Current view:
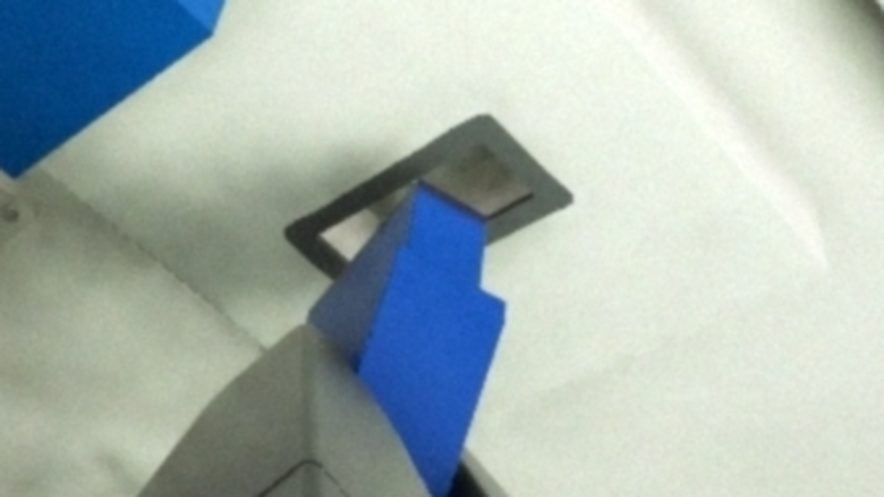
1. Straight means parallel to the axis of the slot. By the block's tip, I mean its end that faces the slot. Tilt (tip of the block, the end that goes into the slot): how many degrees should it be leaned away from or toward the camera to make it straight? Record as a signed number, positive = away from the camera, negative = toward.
-4°
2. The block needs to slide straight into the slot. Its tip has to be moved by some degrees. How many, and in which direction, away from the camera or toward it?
4 degrees, toward the camera.
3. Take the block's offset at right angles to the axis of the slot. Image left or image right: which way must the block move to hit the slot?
Image right
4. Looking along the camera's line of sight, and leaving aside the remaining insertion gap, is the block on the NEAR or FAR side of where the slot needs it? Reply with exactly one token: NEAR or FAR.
NEAR
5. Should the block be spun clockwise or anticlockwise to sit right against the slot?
clockwise
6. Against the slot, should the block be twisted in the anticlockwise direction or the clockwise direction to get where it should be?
clockwise
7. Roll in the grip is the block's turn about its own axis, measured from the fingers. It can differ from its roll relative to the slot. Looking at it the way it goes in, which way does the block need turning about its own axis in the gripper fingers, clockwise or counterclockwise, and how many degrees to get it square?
13° clockwise
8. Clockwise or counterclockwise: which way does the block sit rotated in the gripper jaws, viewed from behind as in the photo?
Counterclockwise
